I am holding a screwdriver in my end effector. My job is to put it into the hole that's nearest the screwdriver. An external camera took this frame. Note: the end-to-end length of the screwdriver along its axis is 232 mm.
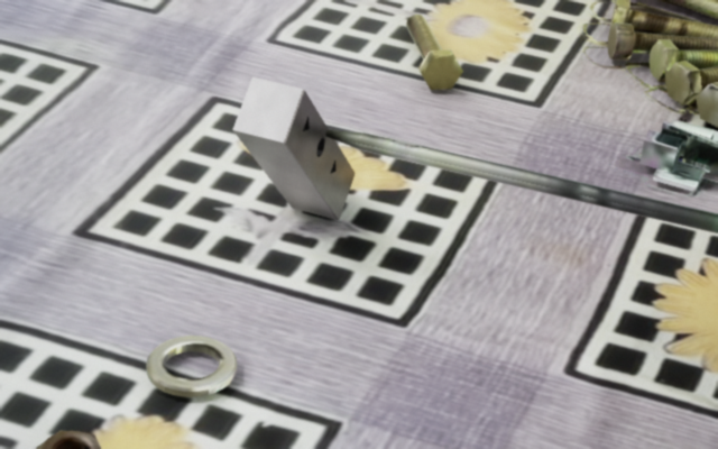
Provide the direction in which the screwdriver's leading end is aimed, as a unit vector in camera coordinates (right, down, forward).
[-0.89, -0.23, 0.40]
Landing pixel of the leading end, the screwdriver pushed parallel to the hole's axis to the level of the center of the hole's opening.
(325,132)
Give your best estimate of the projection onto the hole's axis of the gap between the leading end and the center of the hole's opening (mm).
1 mm
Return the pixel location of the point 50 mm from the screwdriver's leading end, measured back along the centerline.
(453,163)
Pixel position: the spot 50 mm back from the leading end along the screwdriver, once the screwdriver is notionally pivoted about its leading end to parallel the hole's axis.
(458,165)
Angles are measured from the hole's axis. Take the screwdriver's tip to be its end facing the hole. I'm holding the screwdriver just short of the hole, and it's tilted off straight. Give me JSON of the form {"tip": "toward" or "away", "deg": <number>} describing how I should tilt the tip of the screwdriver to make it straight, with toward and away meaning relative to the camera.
{"tip": "toward", "deg": 7}
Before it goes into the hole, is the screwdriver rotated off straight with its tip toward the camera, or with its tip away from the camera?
It's rotated with its tip away from the camera.
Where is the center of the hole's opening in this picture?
(320,147)
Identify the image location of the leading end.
(327,133)
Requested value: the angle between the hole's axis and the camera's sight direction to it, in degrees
71°
